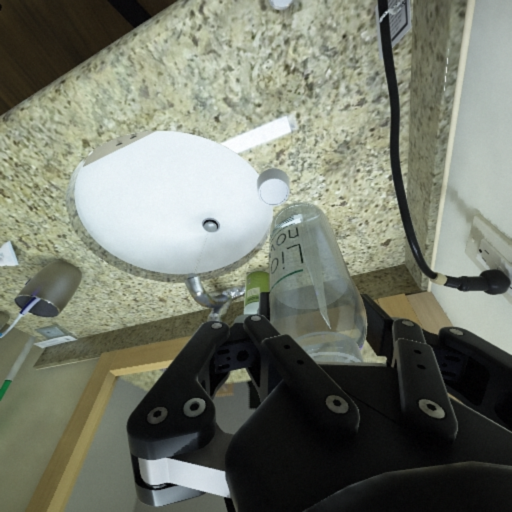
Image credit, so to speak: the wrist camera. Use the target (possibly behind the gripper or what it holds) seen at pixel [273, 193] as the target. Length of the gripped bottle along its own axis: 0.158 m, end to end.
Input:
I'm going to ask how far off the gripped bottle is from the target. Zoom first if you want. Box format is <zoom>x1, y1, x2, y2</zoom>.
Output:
<zoom>220, 120, 460, 360</zoom>
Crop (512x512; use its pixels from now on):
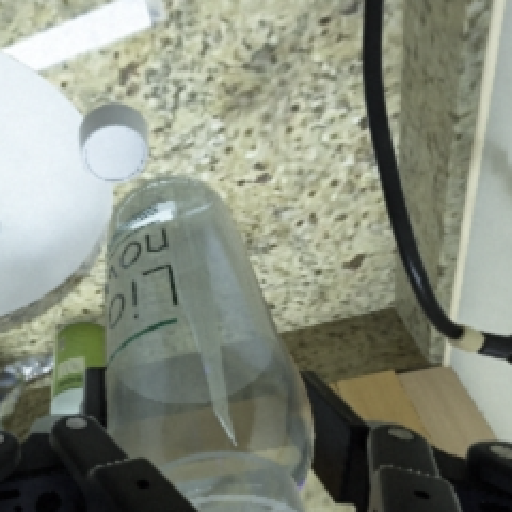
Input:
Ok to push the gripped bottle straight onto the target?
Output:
No. Swing the gripped bottle's rear end 6° to the far side, pivoting on its leading end. Shift the gripped bottle 20 mm left and 21 mm to the near side. Then slide it straight on.
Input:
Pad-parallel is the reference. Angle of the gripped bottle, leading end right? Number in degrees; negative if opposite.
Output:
0
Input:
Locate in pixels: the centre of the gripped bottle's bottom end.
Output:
[167, 228]
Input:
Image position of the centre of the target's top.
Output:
[114, 156]
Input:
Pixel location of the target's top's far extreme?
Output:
[119, 184]
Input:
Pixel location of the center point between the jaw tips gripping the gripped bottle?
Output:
[192, 389]
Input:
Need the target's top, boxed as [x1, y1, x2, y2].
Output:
[81, 124, 148, 184]
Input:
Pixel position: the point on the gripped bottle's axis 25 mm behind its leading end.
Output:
[173, 259]
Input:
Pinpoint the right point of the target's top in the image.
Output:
[148, 150]
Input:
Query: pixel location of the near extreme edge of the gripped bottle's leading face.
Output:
[162, 174]
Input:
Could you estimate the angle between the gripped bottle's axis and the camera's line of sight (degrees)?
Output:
32°
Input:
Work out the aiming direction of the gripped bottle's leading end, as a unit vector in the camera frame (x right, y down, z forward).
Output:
[0.04, -0.62, 0.78]
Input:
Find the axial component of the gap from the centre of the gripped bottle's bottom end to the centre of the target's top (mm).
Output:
37 mm
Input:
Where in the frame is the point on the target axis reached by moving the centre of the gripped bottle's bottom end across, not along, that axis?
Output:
[117, 197]
